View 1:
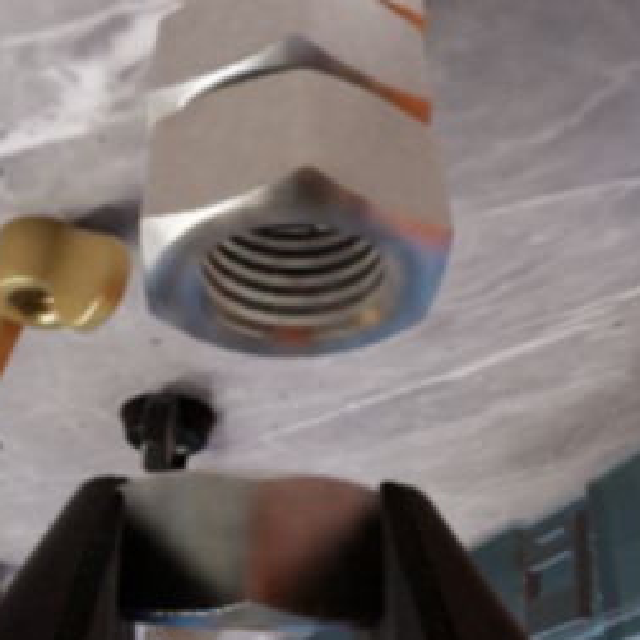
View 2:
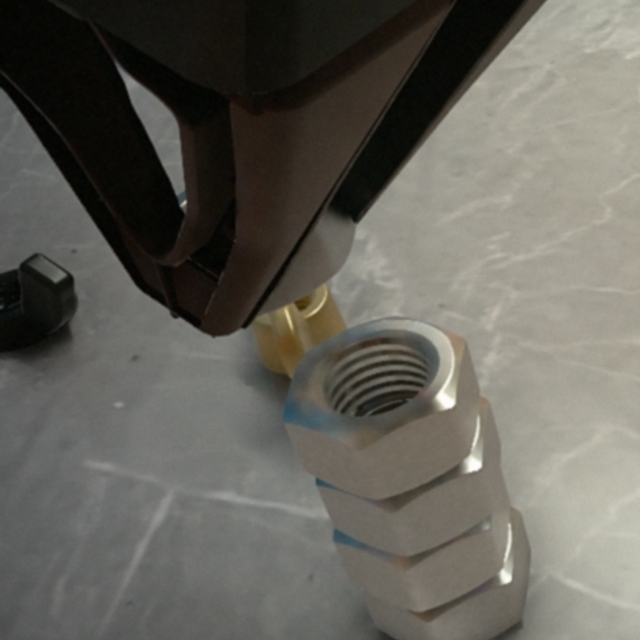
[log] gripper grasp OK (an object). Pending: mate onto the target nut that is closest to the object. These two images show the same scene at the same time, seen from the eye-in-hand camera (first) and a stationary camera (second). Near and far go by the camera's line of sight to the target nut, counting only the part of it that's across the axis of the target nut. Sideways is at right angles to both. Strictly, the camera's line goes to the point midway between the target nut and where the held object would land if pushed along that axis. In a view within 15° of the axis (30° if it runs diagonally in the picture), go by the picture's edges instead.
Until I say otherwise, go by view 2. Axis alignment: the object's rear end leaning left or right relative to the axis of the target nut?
left

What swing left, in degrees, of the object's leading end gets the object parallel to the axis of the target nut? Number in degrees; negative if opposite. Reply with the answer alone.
5.5

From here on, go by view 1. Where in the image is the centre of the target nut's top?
[291, 290]

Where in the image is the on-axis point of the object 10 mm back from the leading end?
[249, 606]

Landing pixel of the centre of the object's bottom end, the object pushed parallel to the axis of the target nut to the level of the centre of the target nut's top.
[255, 389]

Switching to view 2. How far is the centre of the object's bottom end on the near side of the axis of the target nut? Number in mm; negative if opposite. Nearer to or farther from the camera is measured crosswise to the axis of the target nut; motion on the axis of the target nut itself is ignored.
-14.8

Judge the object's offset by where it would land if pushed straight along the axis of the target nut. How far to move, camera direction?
14.8 mm toward the camera.

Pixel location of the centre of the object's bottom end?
[271, 272]

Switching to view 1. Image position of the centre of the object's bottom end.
[252, 494]

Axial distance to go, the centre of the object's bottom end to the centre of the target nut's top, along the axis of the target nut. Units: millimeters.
10.5 mm

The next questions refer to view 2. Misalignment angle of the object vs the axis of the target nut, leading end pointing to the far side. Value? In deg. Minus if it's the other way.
-8.0

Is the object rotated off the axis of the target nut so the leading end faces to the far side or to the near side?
near side

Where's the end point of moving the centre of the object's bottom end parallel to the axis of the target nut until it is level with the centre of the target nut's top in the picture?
[293, 329]

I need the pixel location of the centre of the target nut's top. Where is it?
[376, 371]

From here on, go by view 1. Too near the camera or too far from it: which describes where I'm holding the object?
Too far from it.

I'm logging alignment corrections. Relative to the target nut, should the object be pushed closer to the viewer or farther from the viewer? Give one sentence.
It should be pushed closer to the viewer.
